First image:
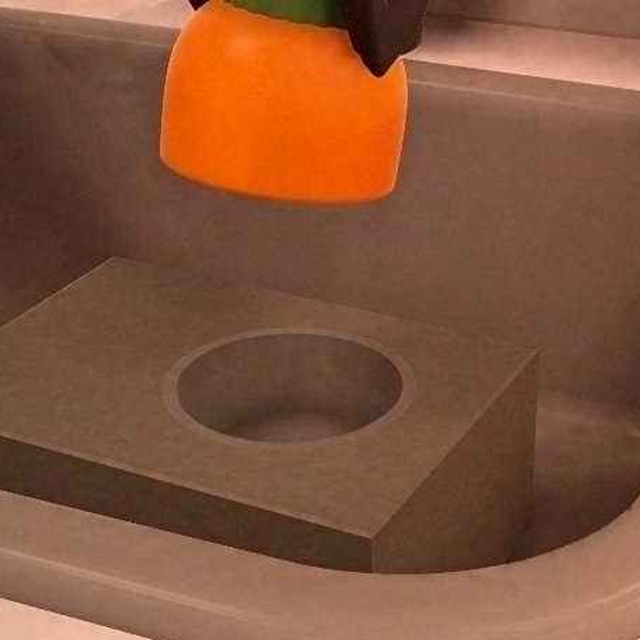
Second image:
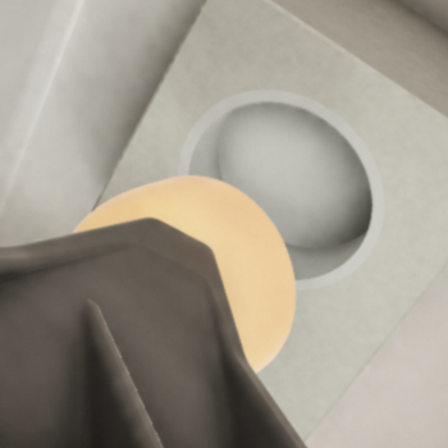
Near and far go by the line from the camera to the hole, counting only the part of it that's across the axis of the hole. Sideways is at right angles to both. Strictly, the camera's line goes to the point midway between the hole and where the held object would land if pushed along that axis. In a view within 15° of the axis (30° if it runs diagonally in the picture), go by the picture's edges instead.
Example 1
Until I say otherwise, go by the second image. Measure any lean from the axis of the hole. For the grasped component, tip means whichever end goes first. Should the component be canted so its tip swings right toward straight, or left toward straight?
Left

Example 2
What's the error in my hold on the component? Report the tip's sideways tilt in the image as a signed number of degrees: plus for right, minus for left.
11°

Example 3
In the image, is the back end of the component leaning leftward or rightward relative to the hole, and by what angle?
Leftward, 11°

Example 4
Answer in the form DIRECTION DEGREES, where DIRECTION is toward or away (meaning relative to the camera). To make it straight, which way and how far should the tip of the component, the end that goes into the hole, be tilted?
toward 3

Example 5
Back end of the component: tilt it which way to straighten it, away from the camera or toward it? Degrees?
Away from the camera, 3°

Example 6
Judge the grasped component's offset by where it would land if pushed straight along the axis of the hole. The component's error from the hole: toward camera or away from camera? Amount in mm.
Away from camera, 0.9 mm.

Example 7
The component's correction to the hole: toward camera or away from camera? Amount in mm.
Toward camera, 0.9 mm.
